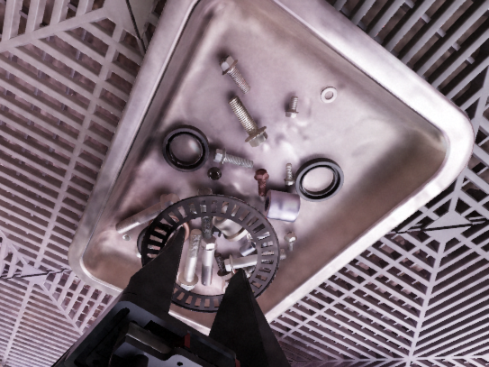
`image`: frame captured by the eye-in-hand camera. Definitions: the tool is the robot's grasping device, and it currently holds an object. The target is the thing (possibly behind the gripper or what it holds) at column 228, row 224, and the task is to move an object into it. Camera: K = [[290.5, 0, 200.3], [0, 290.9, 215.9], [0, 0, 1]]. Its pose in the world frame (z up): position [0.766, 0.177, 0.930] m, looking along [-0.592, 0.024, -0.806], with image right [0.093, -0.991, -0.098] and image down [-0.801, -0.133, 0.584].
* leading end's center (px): (210, 258)
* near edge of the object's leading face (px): (212, 193)
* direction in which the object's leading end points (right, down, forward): [0.02, -0.43, 0.90]
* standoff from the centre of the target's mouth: 23.2 mm
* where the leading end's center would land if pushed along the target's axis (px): (212, 236)
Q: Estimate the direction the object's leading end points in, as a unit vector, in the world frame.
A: [-0.19, 0.06, -0.98]
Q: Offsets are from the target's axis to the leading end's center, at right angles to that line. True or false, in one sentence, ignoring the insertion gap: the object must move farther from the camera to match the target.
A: False, it must not move farther from the camera.
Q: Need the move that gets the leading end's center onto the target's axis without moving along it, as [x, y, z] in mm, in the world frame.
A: [12.9, -9.9, 0.0]
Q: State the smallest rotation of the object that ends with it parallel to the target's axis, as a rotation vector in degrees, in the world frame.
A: [-4, -11, 0]
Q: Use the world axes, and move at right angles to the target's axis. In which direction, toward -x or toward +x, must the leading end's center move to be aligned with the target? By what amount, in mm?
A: 12.9 mm +x
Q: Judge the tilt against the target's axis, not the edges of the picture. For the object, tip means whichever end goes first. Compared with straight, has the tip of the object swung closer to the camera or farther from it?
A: farther
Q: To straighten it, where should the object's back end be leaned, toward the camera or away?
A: It should be leaned away from the camera.
